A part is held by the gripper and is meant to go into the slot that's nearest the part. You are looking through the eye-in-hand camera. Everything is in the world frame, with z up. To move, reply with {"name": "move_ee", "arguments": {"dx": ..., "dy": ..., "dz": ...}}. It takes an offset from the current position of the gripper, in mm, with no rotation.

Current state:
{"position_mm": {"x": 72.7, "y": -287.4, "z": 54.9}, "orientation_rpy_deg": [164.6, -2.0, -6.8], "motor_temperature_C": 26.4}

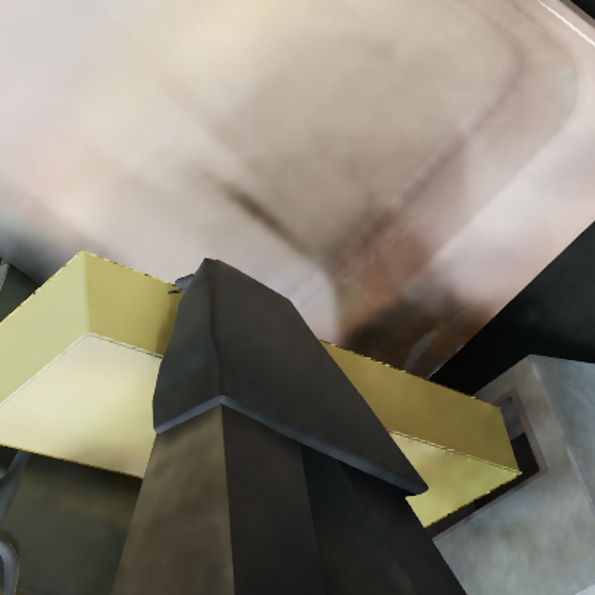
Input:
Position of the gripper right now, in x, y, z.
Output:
{"x": 72.7, "y": -287.4, "z": 54.9}
